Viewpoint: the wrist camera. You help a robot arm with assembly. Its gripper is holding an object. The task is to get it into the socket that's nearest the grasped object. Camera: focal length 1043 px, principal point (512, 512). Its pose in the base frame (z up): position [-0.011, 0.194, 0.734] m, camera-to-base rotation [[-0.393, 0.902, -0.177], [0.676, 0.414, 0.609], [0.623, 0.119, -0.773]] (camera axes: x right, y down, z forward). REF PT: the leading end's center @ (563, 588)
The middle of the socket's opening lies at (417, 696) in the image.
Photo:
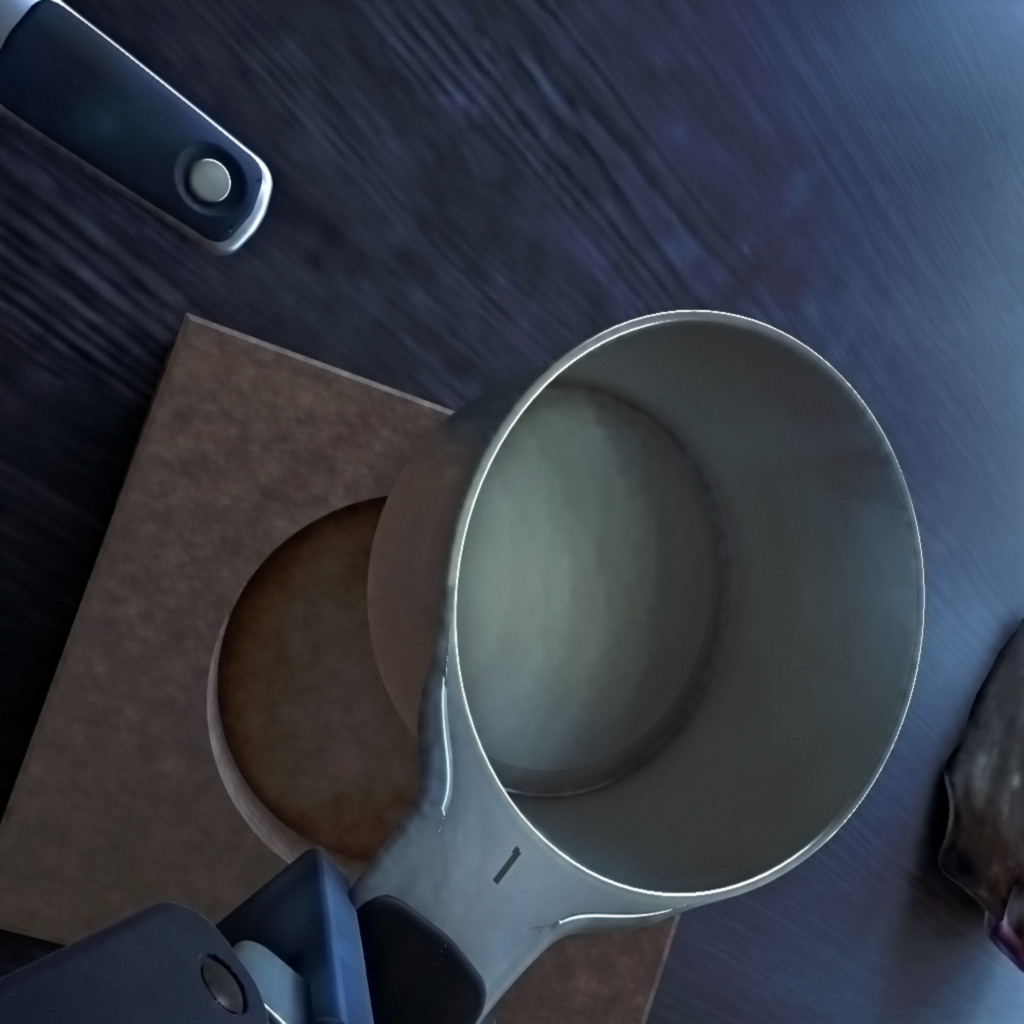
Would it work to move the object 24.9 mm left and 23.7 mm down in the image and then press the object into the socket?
Not yet. Swing the object's rear end 16.6° left, pivoting on its leading end. Then make that move, and push it straight in.

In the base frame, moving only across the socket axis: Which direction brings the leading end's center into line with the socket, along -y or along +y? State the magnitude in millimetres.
-y, 9.5 mm

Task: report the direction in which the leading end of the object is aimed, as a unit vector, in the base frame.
[0.03, 0.23, -0.97]

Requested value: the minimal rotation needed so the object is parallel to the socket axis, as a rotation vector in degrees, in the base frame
[15, 8, 2]
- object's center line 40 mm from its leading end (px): (695, 602)
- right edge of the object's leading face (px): (729, 582)
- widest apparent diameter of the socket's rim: 413 px
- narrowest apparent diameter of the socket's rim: 397 px
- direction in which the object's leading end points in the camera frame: [-0.46, 0.01, 0.89]
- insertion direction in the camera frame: [-0.19, 0.00, 0.98]
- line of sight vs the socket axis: 11.7°

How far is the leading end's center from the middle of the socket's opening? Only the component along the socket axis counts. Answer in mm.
Hard to tell when looking along the axis: probably 16 to 39 mm. A side view would help.
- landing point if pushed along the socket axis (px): (535, 579)
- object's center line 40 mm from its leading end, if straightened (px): (627, 608)
